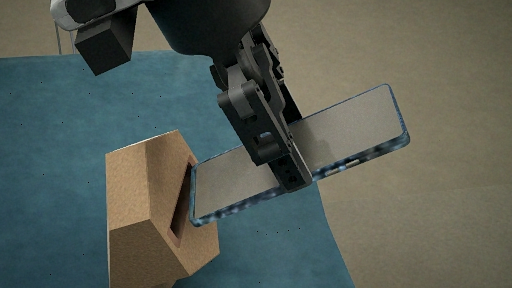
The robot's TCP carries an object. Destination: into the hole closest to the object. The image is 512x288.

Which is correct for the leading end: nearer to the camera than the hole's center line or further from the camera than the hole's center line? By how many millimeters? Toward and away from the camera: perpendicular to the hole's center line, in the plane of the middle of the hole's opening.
Nearer, 0.3 mm

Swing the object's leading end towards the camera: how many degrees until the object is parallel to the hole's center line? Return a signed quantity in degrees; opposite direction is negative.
-7

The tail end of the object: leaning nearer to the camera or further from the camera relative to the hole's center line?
Further

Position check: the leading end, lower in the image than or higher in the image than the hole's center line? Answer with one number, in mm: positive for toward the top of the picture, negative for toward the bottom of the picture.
0.6

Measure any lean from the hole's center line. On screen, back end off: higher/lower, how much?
Higher, 6°

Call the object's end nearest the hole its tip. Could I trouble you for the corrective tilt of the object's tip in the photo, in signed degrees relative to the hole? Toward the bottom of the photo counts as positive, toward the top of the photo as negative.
-6°

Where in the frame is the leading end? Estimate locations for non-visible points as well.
[191, 196]

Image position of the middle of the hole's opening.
[184, 199]

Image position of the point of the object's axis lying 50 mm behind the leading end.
[251, 172]

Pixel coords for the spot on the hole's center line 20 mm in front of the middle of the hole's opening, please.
[207, 192]

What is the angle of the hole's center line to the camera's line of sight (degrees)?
64°

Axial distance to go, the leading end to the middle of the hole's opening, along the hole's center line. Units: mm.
6.8 mm

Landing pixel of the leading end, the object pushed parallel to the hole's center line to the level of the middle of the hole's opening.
[183, 199]

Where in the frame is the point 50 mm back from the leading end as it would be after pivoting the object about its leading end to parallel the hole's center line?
[251, 179]
